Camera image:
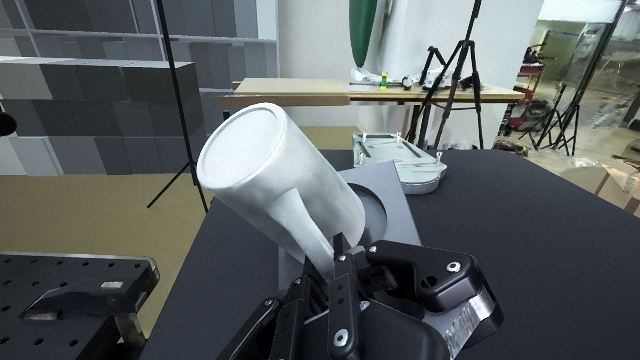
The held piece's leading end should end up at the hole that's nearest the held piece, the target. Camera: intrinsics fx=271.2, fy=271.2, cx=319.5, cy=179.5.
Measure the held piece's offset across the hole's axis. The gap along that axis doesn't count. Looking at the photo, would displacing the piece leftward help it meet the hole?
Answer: No
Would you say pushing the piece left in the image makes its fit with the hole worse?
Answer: Yes
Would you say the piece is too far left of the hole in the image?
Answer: Yes
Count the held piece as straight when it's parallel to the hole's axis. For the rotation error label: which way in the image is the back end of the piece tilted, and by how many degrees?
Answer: Left, 13°
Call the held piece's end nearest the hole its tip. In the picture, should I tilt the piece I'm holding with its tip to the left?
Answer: Yes
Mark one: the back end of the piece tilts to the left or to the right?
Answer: left
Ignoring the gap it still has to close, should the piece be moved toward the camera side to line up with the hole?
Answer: No
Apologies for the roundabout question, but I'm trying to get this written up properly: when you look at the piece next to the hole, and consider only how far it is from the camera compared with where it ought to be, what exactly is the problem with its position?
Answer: It's too close to the camera
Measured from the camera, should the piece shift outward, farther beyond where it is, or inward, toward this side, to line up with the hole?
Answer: Outward
